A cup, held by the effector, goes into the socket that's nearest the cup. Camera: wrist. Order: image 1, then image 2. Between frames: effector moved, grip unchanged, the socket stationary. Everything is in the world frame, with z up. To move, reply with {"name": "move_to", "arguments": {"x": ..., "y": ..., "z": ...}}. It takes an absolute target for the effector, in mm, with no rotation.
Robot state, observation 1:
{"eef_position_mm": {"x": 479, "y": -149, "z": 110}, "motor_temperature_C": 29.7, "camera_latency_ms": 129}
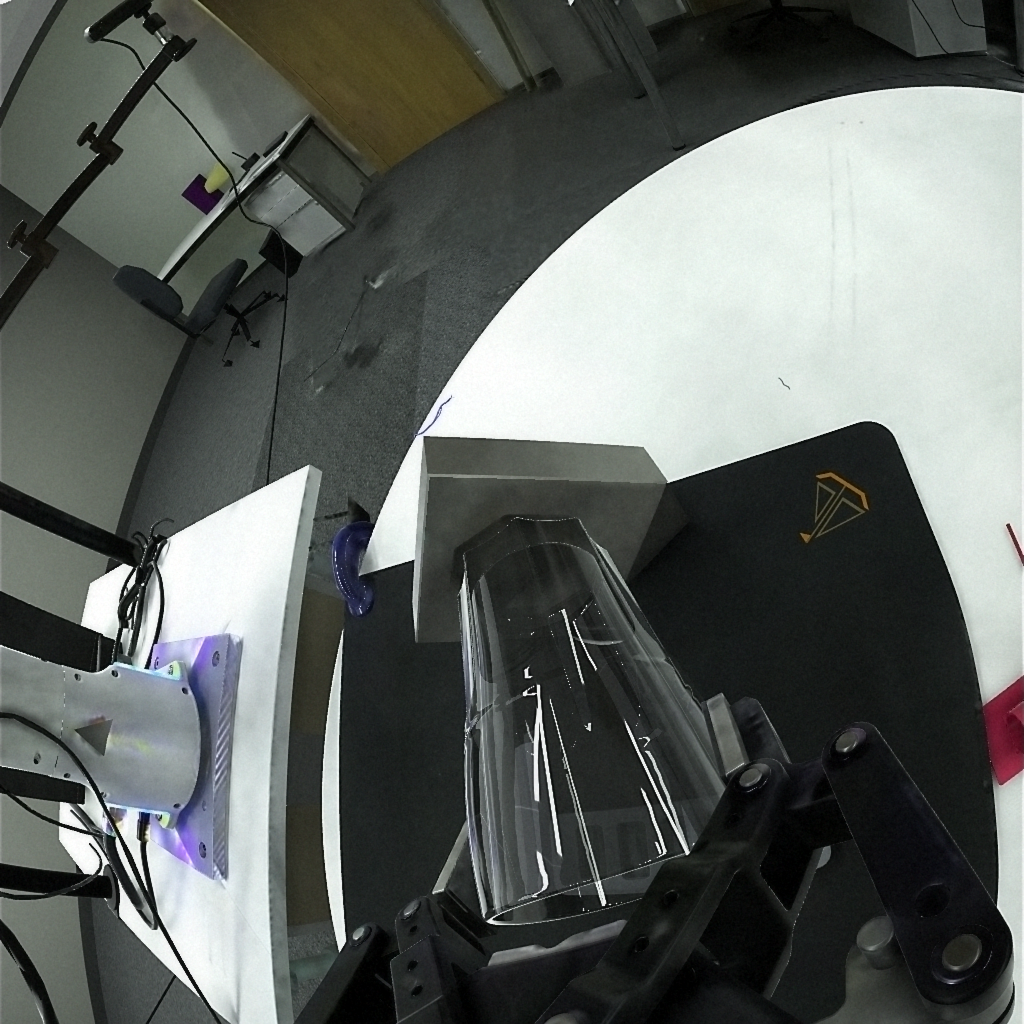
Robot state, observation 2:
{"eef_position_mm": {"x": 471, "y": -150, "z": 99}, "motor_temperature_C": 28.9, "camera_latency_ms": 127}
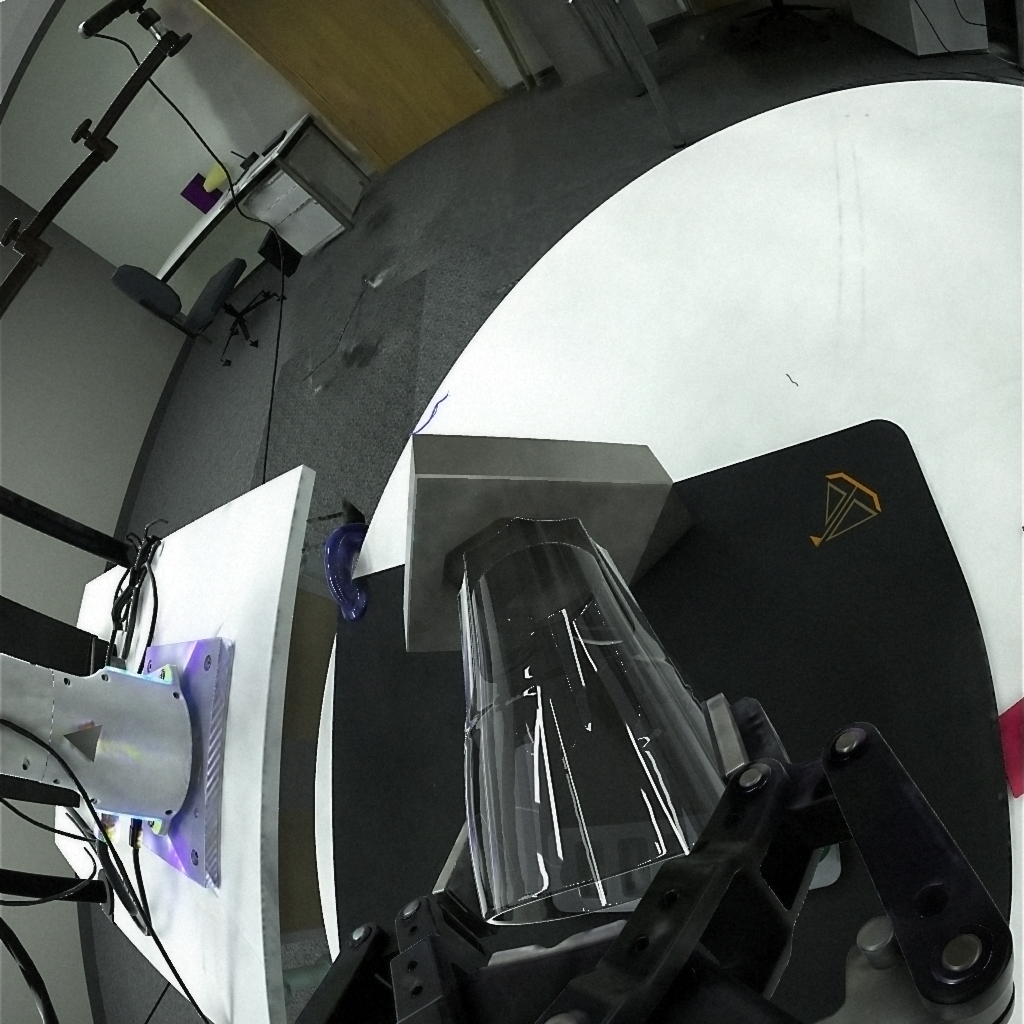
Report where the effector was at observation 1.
{"x": 479, "y": -149, "z": 110}

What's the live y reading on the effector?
-150
